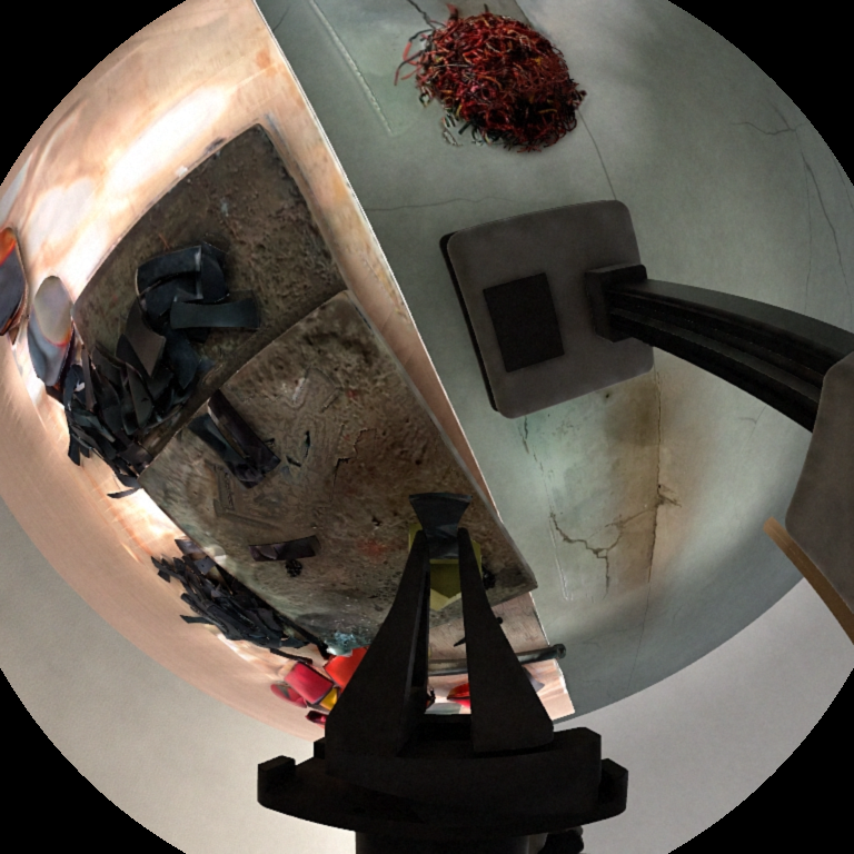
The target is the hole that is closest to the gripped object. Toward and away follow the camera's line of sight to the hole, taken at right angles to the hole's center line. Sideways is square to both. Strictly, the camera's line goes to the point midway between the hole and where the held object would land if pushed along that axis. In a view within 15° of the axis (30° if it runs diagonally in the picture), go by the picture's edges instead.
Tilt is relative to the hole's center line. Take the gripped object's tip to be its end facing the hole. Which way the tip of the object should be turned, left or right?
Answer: It should be turned to the left.
